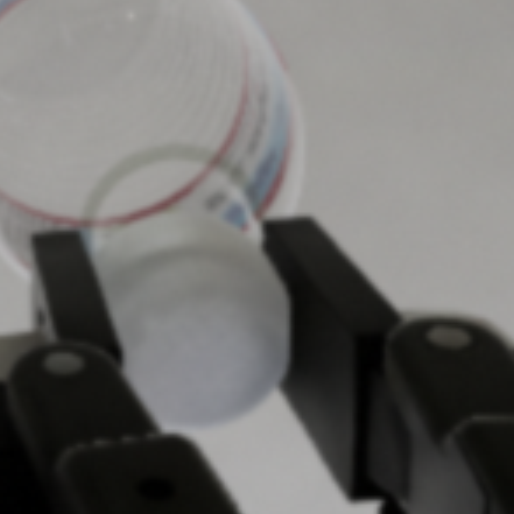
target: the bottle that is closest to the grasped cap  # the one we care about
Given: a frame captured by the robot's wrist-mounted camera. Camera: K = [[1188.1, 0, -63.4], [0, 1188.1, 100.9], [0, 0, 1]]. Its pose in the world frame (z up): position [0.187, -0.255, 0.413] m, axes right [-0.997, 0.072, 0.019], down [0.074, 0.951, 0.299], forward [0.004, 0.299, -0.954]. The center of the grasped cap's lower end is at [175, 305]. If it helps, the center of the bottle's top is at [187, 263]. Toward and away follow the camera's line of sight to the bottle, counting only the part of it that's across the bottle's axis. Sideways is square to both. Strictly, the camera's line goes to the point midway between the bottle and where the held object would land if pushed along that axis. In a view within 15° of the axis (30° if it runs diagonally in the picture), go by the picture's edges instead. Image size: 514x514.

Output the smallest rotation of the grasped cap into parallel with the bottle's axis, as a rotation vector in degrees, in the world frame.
[-2, 0, 0]
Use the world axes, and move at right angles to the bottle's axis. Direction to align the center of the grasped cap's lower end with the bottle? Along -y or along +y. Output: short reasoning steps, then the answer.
Move right ≈ 4.1 mm, along [-0.92, -0.38, 0.00]
Move farther from the camera ≈ -4.0 mm, along [-0.38, 0.92, 0.00]
y: 4.1 × -0.38 + -4.0 × 0.92 = -5.2 mm
=> -y
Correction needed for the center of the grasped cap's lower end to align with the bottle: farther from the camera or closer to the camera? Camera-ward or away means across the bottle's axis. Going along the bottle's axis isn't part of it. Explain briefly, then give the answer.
Leading end at [175, 305], bottle at [187, 263]
Gap along the axis ≈ 2.2 mm
Pushed straight on, it lands at [172, 298]
Its miss has a component of 25.6 px farther from the camera
Scale that way ≈ 6.39 px/mm
Offset = 25.6 / 6.39 = 4.0 mm
=> closer
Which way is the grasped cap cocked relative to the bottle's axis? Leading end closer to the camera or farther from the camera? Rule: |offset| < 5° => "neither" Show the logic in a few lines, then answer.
If it were straight, the grasped cap would be seen about 30° from end-on
It's seen about 27° from end-on
Its tail end leans 30 - 27 = 3° closer to the camera, so its leading end points farther from the camera
=> neither
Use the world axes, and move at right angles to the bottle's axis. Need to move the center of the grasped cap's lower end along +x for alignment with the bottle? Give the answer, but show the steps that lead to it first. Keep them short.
Move right ≈ 4.1 mm, along [-0.92, -0.38, 0.00]
Move farther from the camera ≈ -4.0 mm, along [-0.38, 0.92, 0.00]
x: 4.1 × -0.92 + -4.0 × -0.38 = -2.3 mm
=> no
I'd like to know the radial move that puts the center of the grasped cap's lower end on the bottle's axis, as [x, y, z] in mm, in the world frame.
[-2.2, -5.3, 0.0]
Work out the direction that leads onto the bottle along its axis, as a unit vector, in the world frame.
[0.00, 0.00, -1.00]
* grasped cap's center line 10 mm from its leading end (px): [190, 338]
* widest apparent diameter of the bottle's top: 162 px
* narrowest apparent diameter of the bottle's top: 143 px
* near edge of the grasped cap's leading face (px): [133, 220]
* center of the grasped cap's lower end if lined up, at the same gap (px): [191, 270]
